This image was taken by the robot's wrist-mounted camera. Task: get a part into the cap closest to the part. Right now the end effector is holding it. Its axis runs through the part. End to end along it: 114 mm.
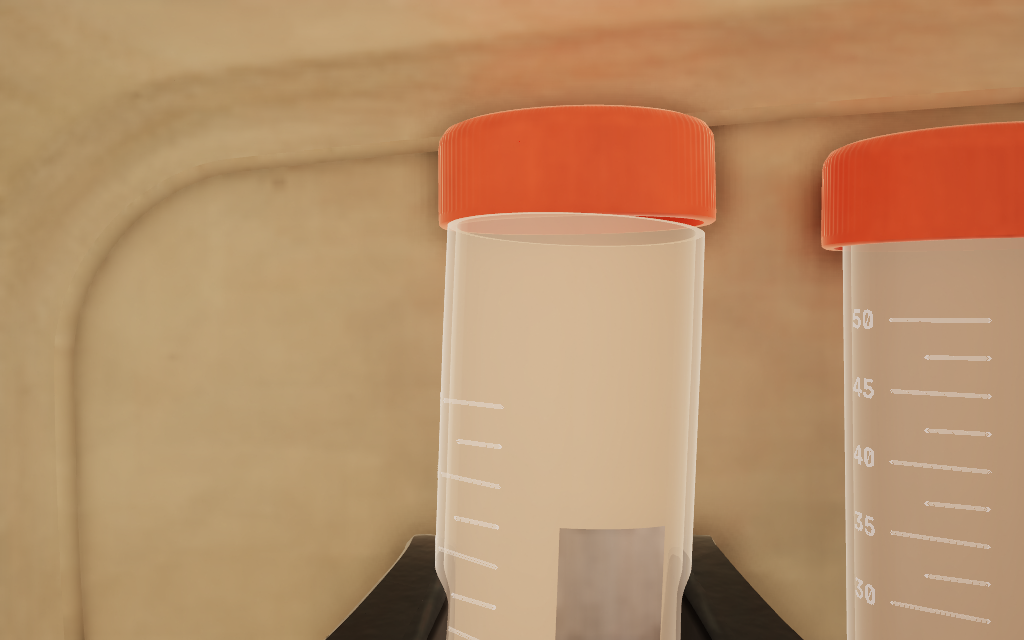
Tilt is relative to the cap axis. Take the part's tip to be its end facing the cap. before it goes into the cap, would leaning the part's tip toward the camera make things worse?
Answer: no
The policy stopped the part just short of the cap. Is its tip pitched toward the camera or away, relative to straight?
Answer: Its tip is pitched away from the camera.
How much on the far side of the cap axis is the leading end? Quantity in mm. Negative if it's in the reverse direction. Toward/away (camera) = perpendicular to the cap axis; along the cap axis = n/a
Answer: -10.1
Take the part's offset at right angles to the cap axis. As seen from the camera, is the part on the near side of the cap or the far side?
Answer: near
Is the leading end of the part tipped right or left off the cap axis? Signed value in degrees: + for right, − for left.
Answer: 3
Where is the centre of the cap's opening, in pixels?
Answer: x=576, y=226
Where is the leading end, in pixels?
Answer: x=575, y=231
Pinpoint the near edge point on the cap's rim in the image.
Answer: x=576, y=215
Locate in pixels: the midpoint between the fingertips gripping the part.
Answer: x=558, y=602
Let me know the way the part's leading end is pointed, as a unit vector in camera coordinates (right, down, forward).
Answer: [0.04, -1.00, 0.03]
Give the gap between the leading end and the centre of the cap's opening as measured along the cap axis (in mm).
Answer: 1.3
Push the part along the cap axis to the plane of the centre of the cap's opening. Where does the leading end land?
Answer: x=575, y=219
